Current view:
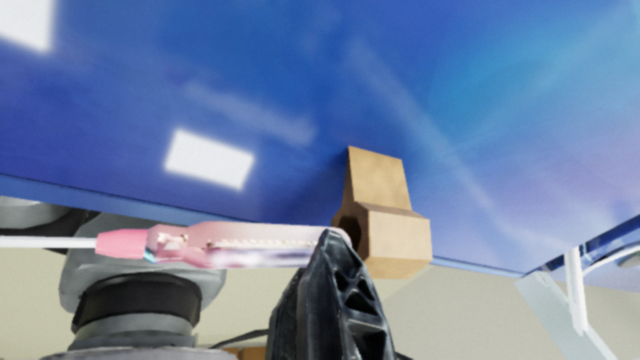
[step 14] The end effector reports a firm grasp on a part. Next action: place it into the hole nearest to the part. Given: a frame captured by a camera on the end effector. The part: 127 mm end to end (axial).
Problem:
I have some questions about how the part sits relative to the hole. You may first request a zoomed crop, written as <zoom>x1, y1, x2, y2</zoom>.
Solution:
<zoom>180, 110, 430, 360</zoom>
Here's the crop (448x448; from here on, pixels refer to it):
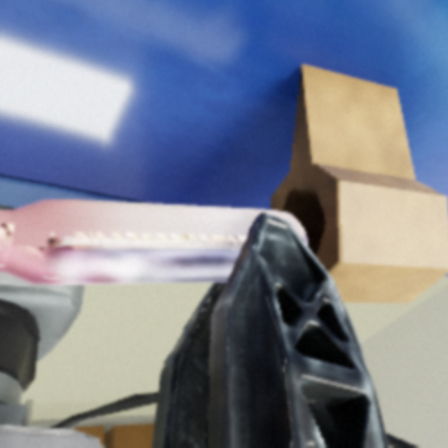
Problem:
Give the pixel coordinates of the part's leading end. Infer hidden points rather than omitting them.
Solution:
(293, 245)
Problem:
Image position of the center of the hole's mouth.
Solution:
(300, 225)
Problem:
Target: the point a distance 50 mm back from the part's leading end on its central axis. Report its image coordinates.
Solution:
(100, 242)
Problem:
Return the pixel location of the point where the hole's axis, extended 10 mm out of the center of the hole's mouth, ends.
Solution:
(266, 222)
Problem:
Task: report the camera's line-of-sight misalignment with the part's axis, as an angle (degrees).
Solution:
50°
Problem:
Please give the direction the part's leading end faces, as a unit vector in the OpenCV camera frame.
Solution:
[0.82, 0.15, 0.56]
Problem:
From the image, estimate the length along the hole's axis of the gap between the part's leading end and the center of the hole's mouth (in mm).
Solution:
1.6 mm
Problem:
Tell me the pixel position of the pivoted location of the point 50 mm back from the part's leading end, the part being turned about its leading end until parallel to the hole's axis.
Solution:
(93, 231)
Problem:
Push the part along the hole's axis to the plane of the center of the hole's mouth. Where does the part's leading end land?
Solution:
(298, 246)
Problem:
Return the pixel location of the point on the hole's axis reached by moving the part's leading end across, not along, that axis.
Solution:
(295, 224)
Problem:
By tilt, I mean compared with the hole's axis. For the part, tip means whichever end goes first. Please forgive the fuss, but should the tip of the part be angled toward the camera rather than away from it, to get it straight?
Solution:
Yes
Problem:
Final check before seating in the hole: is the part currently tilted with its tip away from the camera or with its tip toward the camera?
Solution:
It is tilted with its tip 8° away from the camera.
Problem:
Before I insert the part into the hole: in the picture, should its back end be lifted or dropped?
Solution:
Lifted
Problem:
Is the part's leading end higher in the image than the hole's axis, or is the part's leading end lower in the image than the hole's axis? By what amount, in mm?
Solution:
lower, 5.3 mm
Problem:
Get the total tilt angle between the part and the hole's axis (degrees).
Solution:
8°
